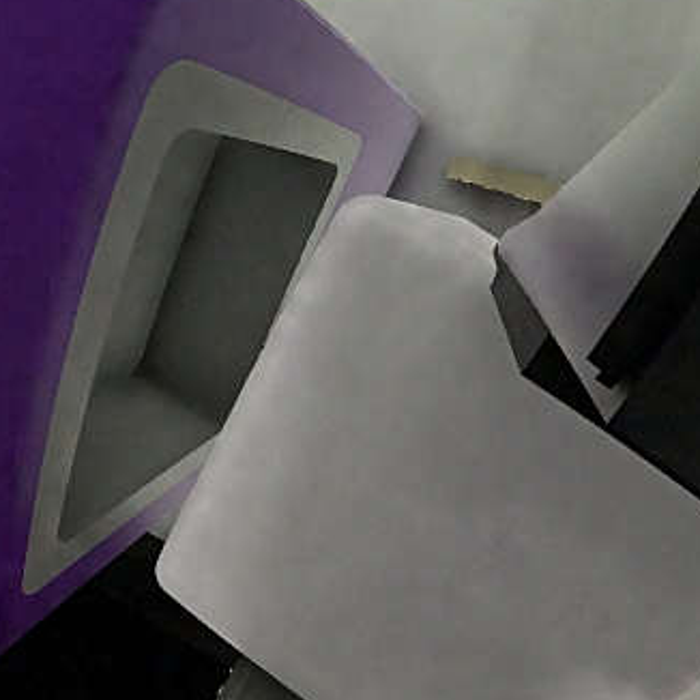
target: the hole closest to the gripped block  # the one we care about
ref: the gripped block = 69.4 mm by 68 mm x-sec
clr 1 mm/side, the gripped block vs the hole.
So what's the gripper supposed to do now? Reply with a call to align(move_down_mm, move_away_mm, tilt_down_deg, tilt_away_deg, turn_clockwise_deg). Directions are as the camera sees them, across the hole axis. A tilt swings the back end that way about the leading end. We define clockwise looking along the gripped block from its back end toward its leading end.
align(2.9, 0.3, -6, 2, 0)
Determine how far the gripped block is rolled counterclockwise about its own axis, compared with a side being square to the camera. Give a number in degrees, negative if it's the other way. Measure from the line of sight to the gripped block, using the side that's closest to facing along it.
22
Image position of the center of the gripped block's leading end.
[316, 367]
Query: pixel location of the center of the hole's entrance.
[211, 328]
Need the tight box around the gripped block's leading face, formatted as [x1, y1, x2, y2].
[144, 187, 448, 575]
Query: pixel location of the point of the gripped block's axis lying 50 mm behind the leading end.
[544, 531]
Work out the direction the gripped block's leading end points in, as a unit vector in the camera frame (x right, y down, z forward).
[-0.80, -0.58, 0.16]
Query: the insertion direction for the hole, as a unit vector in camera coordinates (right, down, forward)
[-0.86, -0.49, 0.13]
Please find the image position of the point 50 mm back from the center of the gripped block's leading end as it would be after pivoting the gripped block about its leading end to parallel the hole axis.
[558, 505]
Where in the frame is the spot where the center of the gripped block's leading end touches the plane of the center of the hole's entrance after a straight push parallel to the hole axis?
[218, 314]
